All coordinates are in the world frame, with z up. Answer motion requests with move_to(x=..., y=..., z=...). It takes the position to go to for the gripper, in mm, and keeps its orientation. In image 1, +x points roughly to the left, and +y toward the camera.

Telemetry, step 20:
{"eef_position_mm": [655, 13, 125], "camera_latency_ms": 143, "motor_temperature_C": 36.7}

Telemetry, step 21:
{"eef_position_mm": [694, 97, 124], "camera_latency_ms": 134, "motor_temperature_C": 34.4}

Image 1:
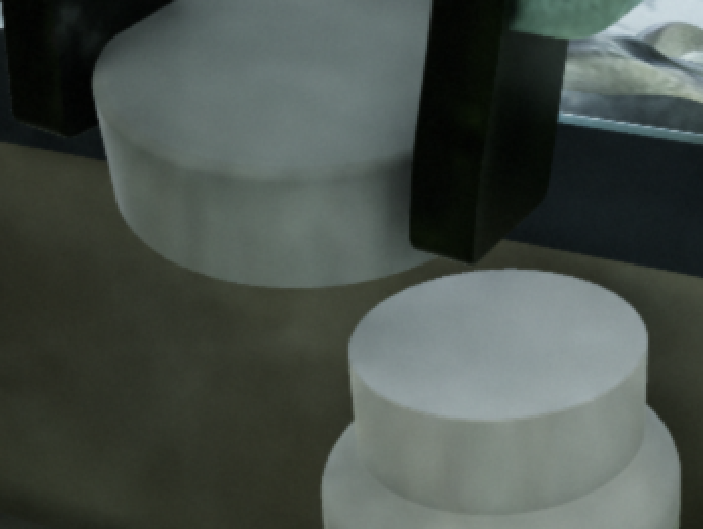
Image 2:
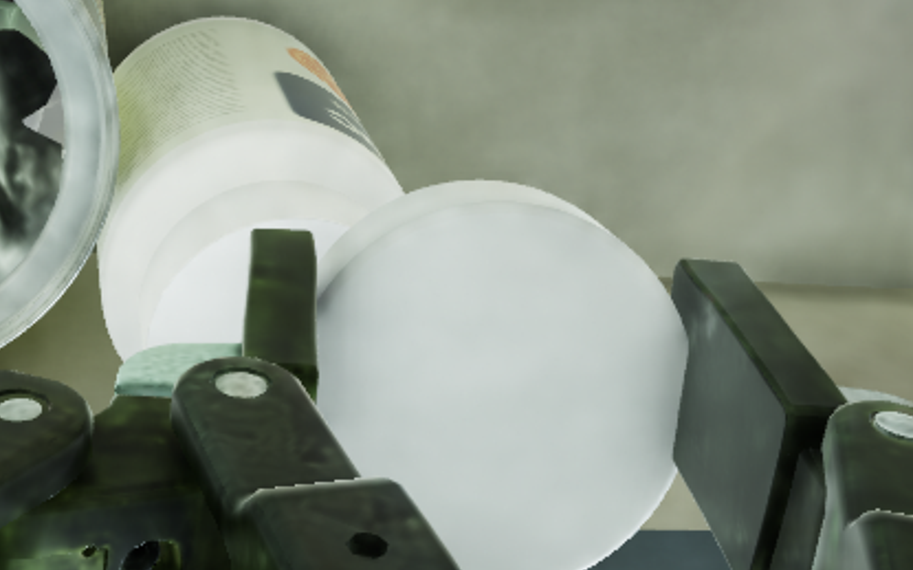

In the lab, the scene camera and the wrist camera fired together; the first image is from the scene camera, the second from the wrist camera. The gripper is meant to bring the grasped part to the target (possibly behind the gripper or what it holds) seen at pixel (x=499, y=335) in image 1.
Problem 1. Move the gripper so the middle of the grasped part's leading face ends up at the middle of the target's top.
move_to(x=673, y=92, z=97)

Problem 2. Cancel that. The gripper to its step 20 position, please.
move_to(x=655, y=13, z=125)

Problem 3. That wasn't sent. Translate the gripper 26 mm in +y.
move_to(x=694, y=123, z=124)
